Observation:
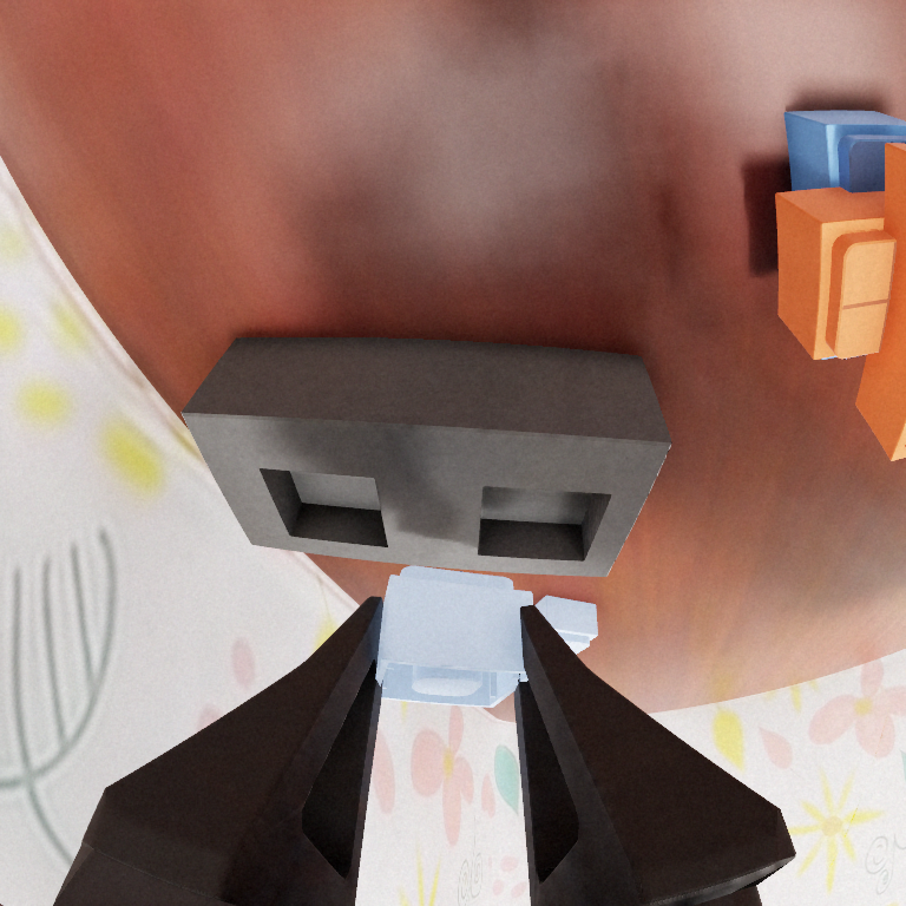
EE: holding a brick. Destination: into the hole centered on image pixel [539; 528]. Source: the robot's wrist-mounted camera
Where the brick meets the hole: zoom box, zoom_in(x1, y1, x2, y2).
zoom_in(250, 270, 710, 730)
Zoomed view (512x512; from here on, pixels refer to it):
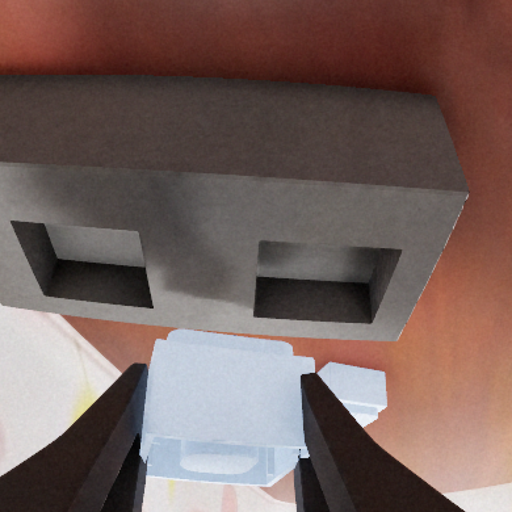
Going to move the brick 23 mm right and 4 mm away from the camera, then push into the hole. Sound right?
Not yet. Swing the brick's rear end 5° left, pivoting on its leading end. Roll it 13° counterclockwise, as seen from its rear end. Then make that move, and push it straight in.
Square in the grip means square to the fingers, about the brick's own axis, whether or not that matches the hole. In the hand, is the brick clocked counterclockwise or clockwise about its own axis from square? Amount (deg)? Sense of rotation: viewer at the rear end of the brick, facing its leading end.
clockwise, 13°
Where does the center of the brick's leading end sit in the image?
[221, 362]
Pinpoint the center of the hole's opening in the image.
[322, 287]
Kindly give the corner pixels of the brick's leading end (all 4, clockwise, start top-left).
[170, 325], [296, 341], [261, 391], [155, 379]
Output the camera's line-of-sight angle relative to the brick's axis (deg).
63°
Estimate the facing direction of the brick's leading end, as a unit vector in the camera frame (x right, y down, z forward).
[0.02, -0.71, 0.71]
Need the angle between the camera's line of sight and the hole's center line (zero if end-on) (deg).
55°
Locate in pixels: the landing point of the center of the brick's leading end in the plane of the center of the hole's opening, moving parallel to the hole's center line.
[231, 273]
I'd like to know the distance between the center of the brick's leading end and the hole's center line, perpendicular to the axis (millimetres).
24 mm
